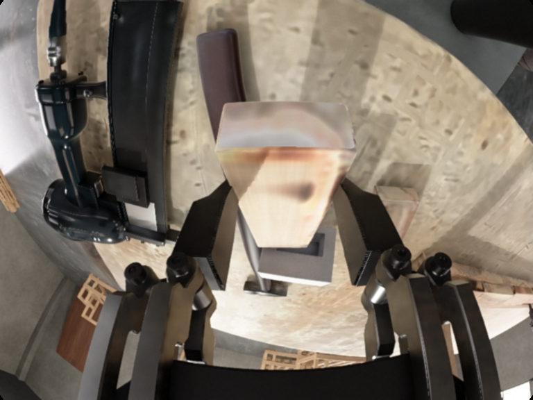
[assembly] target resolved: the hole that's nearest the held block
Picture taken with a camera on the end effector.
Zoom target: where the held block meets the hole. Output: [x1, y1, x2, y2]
[210, 120, 370, 280]
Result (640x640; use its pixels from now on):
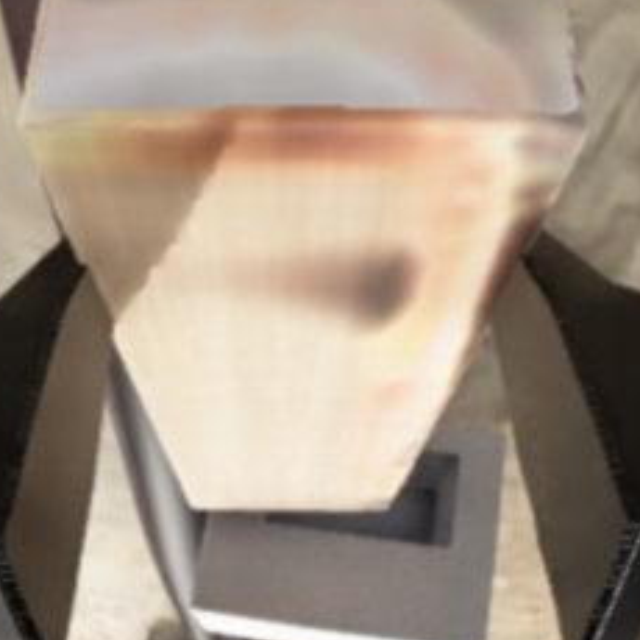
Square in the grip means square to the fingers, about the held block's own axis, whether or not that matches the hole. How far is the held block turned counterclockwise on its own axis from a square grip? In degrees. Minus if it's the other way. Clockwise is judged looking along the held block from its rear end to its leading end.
-2
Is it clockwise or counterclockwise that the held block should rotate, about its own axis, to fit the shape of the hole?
Clockwise
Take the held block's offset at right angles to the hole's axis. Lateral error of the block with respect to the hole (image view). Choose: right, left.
Left
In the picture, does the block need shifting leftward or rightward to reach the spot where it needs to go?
It needs shifting rightward.
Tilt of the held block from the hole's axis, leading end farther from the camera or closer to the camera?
Farther
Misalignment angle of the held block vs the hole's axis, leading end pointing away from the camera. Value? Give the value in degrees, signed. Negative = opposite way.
2
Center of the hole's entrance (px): (361, 487)
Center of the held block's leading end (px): (289, 463)
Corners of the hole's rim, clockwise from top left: (273, 427), (461, 454), (451, 548), (257, 520)
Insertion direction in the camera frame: [0.06, 0.42, 0.91]
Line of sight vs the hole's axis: 15°
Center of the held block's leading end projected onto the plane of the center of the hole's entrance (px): (289, 470)
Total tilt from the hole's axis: 2°
